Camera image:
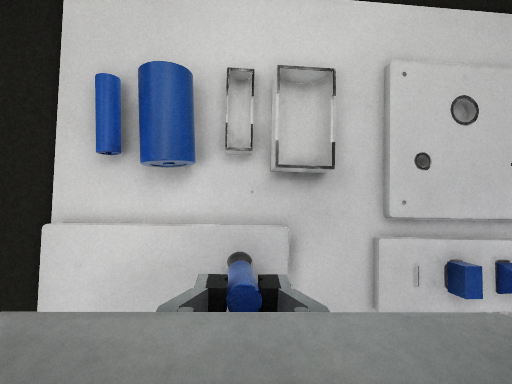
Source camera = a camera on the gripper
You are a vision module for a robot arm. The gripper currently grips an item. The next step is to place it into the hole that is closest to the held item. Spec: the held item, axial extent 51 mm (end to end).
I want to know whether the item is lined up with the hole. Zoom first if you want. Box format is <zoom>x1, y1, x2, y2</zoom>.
<zoom>190, 220, 290, 320</zoom>
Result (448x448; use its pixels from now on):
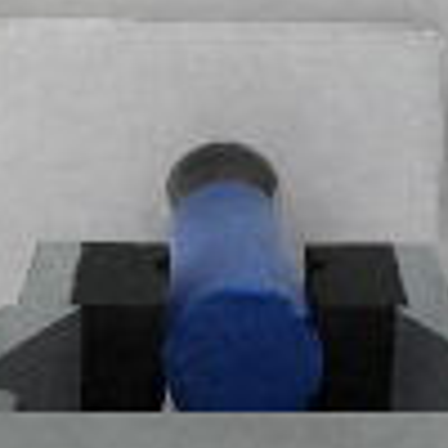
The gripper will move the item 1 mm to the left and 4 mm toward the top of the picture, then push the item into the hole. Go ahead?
Yes. It's already straight, so go ahead.
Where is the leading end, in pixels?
[226, 236]
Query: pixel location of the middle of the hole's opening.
[221, 202]
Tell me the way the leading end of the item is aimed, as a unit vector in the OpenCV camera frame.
[-0.09, 0.03, 1.00]
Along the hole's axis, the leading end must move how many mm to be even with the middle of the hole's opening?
Hard to tell from nearly end-on: probably 0 to 9 mm. A side view would help.
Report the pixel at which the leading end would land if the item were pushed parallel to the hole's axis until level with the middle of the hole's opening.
[225, 230]
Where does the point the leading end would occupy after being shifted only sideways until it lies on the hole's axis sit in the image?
[222, 207]
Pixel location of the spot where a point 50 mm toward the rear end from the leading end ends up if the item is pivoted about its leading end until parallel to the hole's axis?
[242, 356]
